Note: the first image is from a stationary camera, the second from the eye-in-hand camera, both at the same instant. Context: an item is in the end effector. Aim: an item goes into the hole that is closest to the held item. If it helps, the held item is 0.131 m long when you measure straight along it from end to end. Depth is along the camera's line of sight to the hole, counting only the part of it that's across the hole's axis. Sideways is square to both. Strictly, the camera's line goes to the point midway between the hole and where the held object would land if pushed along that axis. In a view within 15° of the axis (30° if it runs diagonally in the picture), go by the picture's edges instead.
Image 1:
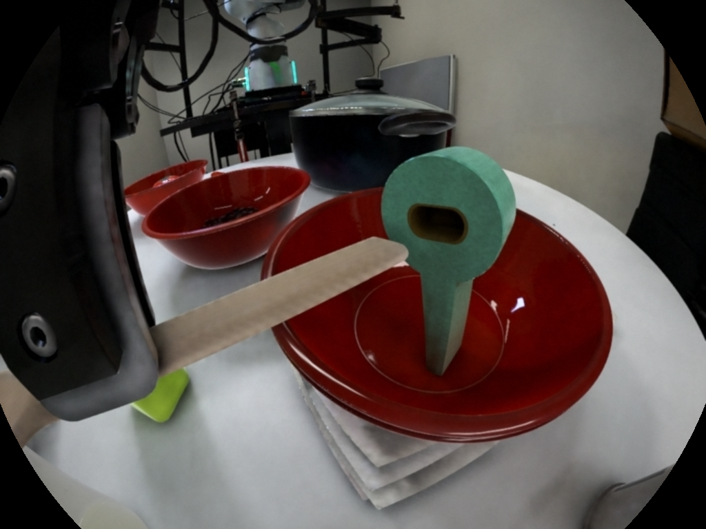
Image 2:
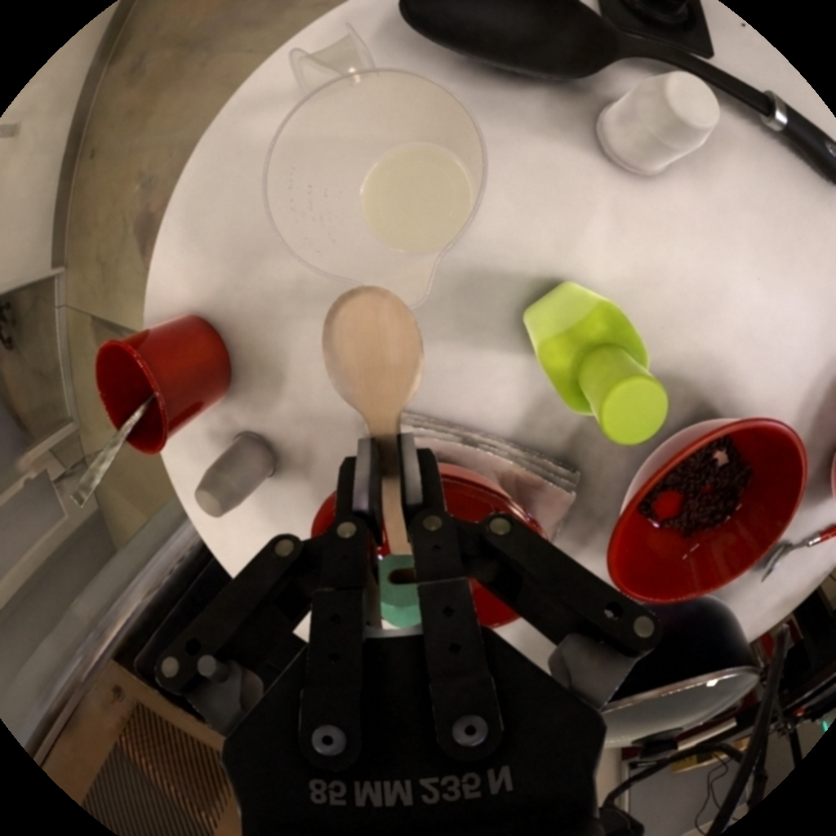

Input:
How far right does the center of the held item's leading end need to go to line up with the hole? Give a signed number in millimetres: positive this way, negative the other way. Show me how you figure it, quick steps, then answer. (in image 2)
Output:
Leading end at [403, 551], hole at [405, 576]
Gap along the axis ≈ 21.8 mm
Pushed straight in, it lands at [410, 577]
Its miss has a component of 4.3 px right
Scale that way ≈ 1.8 px/mm
Offset = 4.3 / 1.8 = 2.4 mm
=> -2.4
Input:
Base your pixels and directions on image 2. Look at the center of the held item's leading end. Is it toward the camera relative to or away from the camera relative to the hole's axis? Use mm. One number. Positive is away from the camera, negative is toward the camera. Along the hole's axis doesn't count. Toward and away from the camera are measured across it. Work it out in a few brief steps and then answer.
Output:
Image 2: leading end at [403, 551], hole at [405, 576]
Image 1: leading end at [389, 247], hole at [436, 223]
Let g be the gap along the axis, d the offset away from image 2's camera, and s the offset to the right in image 2
s ≈ 2.4 mm
In image 2 it looks 12.5 mm out along the axis: 0.64 g + 0.77 d - 0.01 s = 12.5
In image 1 it looks -2.8 mm across the axis (down is positive): 0.89 d - 0.47 s = -2.8
Solving: g = 21.8 mm, d = -1.9 mm
=> -1.9
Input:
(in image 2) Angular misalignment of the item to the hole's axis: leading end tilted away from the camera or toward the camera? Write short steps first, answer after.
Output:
If it were straight, the item would be seen about 44° from end-on
It's seen about 35° from end-on
Its tail end leans 44 - 35 = 9° toward the camera, so its leading end points away from the camera
=> Away
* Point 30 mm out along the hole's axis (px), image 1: [380, 269]
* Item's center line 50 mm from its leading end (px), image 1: [186, 334]
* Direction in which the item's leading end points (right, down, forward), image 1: [0.74, -0.32, 0.59]
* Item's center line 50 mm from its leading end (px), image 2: [392, 483]
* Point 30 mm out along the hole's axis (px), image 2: [395, 539]
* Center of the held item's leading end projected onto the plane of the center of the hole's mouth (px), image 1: [428, 218]
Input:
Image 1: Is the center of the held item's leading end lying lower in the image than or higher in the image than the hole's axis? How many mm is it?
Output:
Higher, 2.8 mm
